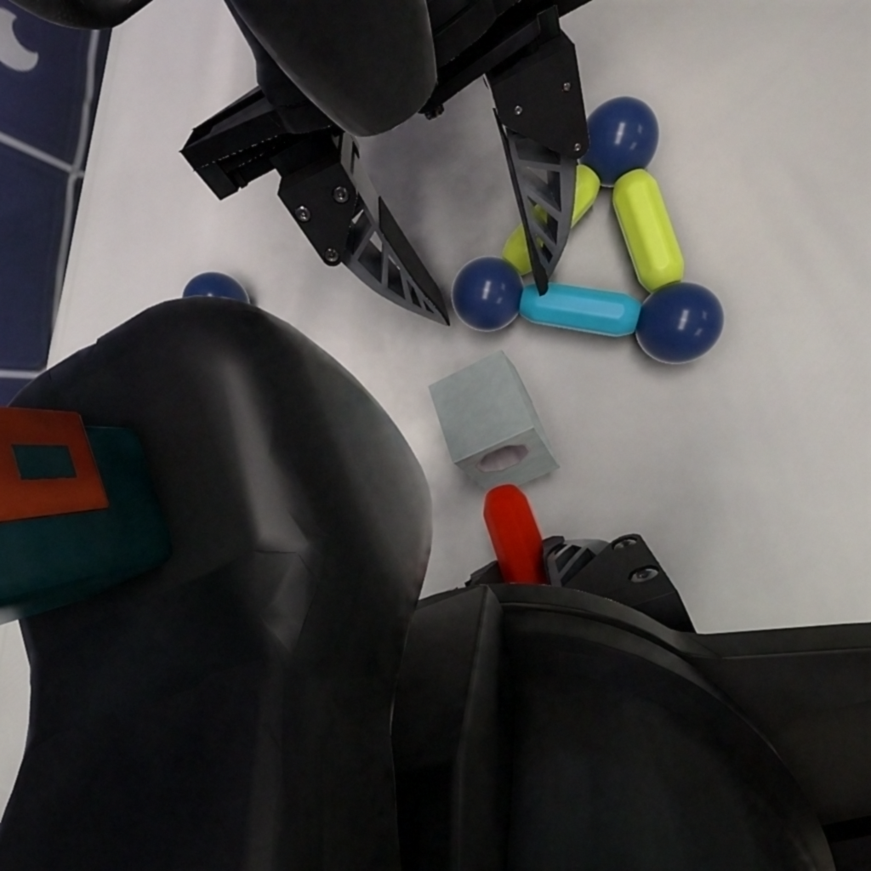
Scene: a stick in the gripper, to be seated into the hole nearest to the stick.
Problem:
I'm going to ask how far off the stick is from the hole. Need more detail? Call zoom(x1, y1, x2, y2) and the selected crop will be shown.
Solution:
zoom(400, 410, 620, 630)
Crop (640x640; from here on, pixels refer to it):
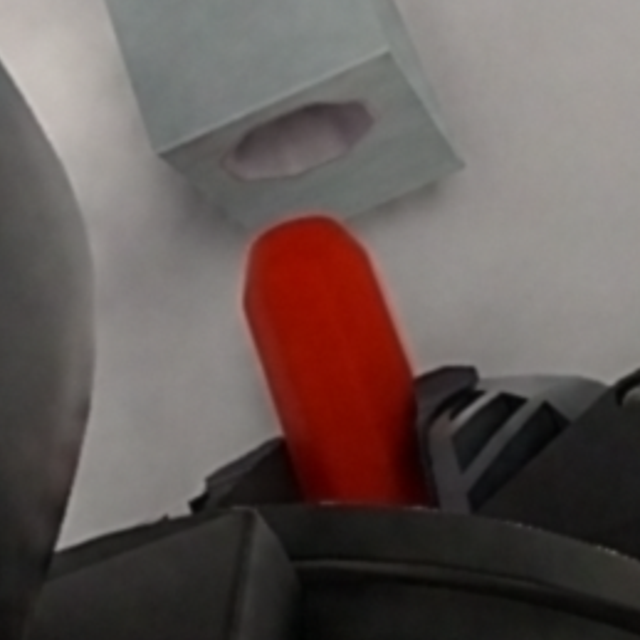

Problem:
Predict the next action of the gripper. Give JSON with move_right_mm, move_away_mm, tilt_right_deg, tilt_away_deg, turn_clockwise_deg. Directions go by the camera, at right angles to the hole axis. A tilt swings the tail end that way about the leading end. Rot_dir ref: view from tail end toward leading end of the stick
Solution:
{"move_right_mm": 5.5, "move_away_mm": -1.1, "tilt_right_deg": 0, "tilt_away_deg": 3, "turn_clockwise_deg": 0}

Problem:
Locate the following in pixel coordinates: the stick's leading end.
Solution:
(292, 237)

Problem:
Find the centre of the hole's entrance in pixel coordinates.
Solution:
(300, 142)

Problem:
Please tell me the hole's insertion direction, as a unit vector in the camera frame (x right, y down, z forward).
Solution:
[-0.26, -0.84, 0.47]

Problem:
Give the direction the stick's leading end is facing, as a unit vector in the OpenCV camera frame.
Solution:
[-0.24, -0.83, 0.51]

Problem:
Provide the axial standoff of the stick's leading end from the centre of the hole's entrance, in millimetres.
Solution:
12.3

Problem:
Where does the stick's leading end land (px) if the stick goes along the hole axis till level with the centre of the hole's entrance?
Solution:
(264, 158)
